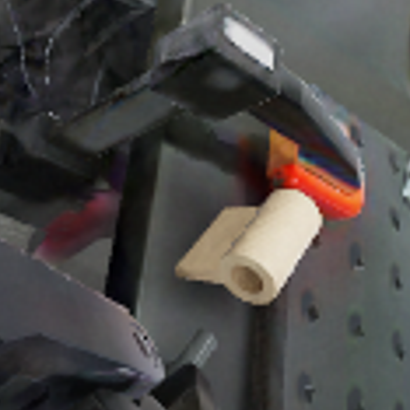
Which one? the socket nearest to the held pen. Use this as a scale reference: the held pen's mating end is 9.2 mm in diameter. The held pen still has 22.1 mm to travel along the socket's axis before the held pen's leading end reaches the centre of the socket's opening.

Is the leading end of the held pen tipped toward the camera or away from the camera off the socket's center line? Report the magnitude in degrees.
Hard to tell from this view: somewhere between 20 degrees toward and 12 degrees away. I'd look again from closer, or from another side.
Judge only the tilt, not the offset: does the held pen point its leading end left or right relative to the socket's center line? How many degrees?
Hard to tell from this view: somewhere between 17 degrees left and 15 degrees right. I'd look again from closer, or from another side.
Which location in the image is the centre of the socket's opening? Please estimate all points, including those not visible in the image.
(246, 279)
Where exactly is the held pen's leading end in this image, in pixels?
(207, 336)
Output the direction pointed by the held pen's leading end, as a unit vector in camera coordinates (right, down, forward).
[0.60, -0.66, 0.45]
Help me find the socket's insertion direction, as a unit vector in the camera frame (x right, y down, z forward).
[0.53, -0.51, 0.68]
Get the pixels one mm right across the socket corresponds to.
3.7
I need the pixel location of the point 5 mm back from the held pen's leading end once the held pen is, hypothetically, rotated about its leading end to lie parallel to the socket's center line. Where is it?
(197, 350)
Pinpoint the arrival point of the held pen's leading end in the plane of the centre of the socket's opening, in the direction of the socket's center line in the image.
(247, 280)
